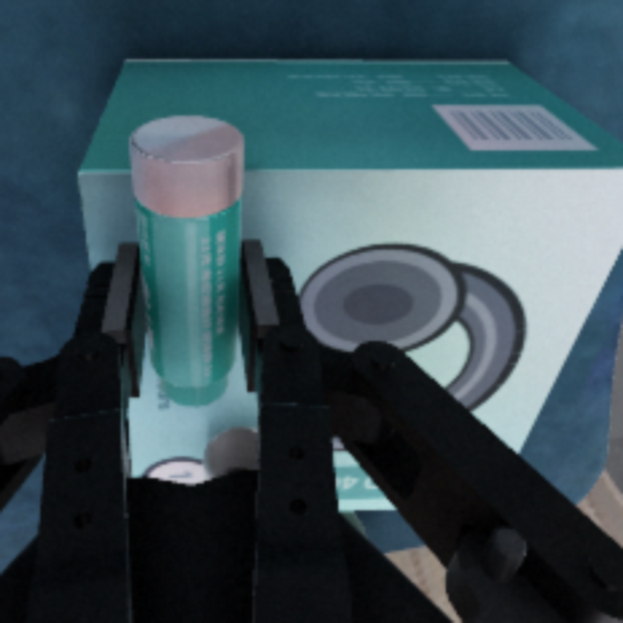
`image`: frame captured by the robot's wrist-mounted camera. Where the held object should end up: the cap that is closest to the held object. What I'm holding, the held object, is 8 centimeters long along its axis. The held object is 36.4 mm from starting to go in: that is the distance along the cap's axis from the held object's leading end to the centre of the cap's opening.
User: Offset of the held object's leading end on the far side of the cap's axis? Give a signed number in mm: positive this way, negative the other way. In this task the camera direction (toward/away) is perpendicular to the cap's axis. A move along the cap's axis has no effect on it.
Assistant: 0.7

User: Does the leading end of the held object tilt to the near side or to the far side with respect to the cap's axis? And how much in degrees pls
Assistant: Far side, 1°
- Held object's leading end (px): (194, 379)
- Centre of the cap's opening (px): (241, 455)
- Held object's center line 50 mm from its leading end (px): (190, 244)
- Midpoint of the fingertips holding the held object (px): (191, 282)
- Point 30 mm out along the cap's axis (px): (243, 395)
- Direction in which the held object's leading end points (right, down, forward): [-0.03, 0.83, 0.56]
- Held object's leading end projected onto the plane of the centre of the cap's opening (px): (196, 454)
